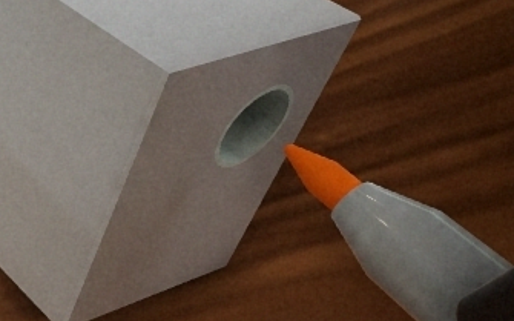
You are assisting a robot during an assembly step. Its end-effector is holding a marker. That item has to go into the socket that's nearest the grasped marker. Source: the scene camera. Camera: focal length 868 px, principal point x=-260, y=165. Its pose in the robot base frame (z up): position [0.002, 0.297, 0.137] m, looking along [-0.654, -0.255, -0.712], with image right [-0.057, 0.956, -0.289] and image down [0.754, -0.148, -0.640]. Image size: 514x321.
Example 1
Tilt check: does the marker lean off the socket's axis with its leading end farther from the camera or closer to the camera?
closer
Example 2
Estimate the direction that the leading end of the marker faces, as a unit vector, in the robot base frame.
[-0.87, -0.47, 0.16]
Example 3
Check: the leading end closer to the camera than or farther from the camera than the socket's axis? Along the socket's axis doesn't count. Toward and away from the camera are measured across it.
closer
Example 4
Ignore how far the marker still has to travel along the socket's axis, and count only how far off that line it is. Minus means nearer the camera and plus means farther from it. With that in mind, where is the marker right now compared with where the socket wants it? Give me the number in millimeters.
-10 mm
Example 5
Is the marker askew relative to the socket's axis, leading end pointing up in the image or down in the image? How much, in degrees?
up, 6°
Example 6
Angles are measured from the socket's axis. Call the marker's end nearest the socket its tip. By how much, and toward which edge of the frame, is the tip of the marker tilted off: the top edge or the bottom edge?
6° toward the top edge
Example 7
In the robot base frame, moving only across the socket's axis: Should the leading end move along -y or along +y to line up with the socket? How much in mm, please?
+y, 5 mm
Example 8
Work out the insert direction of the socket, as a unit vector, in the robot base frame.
[-0.87, -0.49, 0.00]
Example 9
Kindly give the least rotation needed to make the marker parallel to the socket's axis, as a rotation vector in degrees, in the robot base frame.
[5, -8, 1]
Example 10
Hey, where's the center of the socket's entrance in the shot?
x=254, y=127
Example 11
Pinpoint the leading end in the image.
x=284, y=145
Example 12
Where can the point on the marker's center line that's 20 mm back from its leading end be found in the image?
x=430, y=266
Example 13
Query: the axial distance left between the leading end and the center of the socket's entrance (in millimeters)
9 mm
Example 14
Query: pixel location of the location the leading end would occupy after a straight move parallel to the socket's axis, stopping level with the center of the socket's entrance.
x=227, y=107
